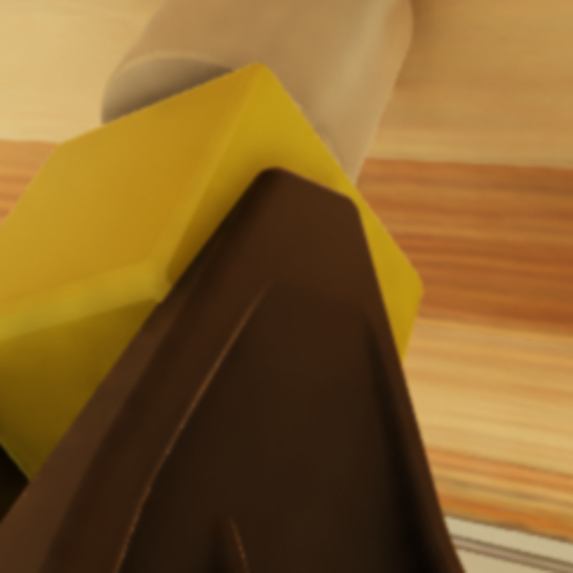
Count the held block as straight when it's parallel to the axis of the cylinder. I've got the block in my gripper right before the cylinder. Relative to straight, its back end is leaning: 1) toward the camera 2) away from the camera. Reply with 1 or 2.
1
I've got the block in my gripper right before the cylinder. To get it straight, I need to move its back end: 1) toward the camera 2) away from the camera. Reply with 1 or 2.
2
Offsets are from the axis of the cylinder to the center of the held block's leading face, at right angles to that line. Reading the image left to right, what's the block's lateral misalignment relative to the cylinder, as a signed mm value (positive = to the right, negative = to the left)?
+4 mm
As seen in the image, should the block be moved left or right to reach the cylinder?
Left
